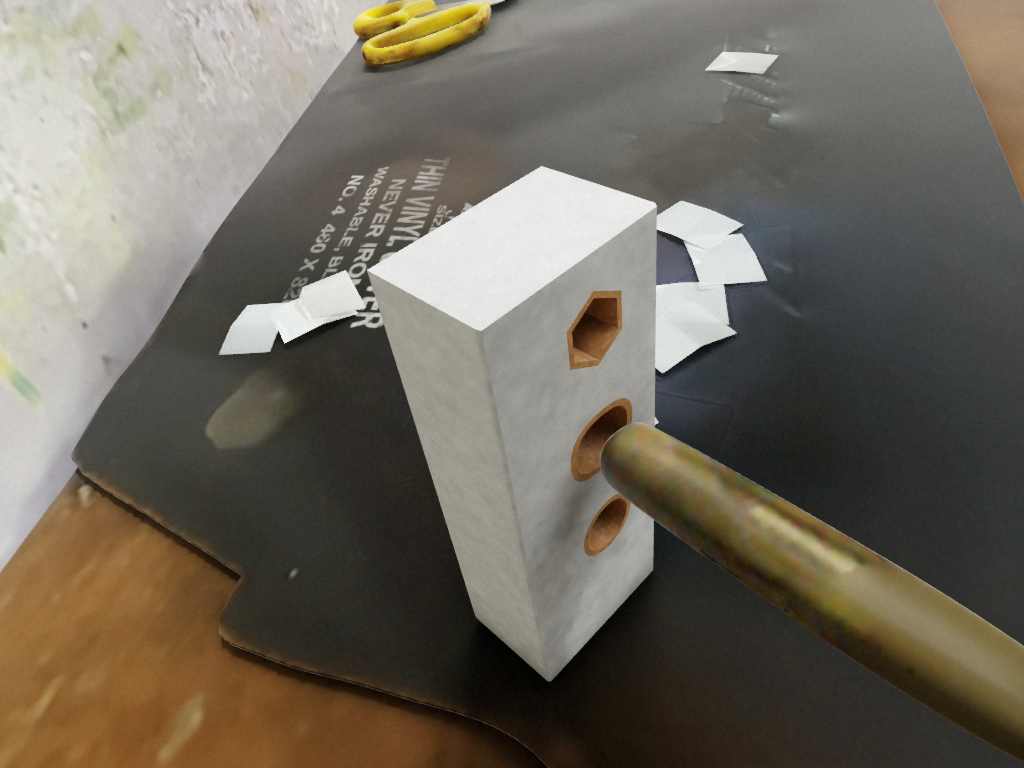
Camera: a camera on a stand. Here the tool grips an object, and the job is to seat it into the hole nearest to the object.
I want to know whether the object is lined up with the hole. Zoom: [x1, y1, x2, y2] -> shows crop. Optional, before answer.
[470, 250, 880, 660]
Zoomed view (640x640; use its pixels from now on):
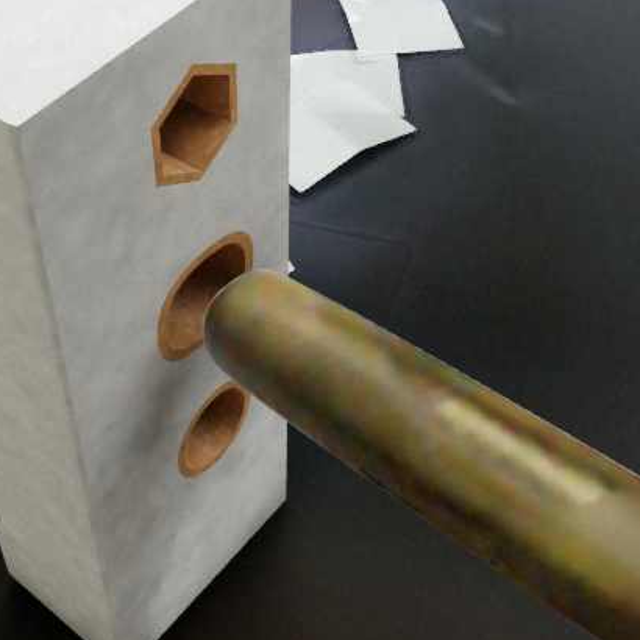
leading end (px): x=230, y=308
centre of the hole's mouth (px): x=207, y=296
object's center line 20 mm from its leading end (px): x=377, y=402
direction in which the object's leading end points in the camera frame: [-0.62, -0.40, 0.67]
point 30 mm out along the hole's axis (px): x=445, y=436
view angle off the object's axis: 57.4°
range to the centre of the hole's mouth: 12.8 cm
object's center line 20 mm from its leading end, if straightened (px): x=388, y=401
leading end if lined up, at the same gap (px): x=235, y=313
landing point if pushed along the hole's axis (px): x=201, y=291
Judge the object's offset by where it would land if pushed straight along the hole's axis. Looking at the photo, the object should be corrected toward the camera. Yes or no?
No
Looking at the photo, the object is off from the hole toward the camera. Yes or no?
Yes
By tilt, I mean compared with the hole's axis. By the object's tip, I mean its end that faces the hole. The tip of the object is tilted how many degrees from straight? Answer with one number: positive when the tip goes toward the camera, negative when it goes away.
-6.9°
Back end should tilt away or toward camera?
away
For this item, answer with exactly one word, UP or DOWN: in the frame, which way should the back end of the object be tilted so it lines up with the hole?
UP
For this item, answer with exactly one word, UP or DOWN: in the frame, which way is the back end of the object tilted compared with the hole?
DOWN
